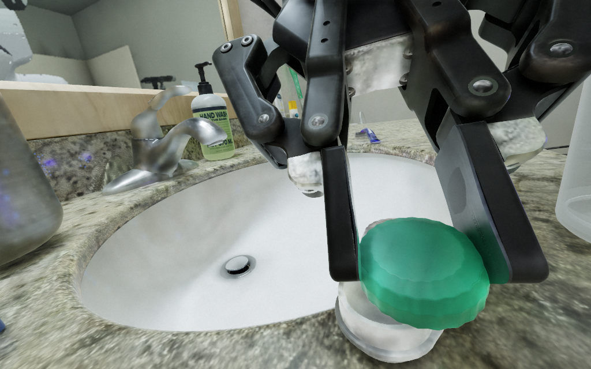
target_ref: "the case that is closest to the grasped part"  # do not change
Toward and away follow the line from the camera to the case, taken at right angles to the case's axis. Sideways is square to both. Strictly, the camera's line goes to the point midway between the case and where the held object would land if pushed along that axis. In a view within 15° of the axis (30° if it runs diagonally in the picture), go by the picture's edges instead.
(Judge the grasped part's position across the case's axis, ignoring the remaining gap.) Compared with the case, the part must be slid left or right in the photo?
Left
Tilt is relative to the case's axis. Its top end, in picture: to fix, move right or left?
right
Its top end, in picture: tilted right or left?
left
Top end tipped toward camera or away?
toward
